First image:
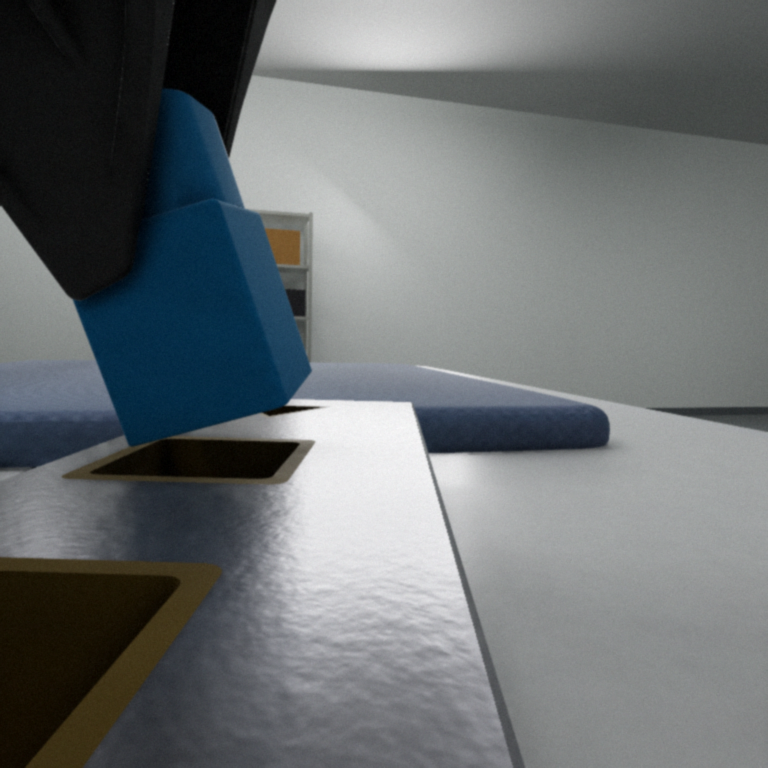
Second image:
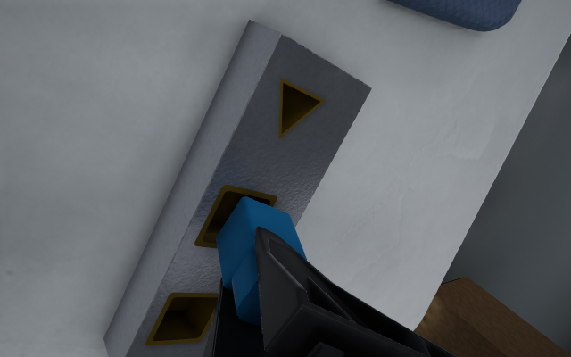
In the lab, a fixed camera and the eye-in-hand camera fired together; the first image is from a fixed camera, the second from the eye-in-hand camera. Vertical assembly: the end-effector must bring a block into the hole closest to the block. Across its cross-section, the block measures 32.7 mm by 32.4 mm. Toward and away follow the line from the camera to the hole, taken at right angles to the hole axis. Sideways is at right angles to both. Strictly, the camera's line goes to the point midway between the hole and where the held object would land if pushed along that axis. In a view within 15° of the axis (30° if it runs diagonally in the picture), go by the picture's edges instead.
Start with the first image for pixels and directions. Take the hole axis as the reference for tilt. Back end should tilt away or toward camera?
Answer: away
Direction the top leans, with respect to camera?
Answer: Toward the camera.
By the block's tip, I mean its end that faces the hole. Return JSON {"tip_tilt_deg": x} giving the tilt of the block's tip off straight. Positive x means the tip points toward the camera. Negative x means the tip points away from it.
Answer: {"tip_tilt_deg": -2.4}
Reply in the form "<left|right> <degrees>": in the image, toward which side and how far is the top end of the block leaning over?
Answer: left 18.4
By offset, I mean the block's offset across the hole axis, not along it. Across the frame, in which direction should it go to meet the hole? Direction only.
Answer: left
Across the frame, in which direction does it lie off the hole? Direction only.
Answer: right
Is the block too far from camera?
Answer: Yes
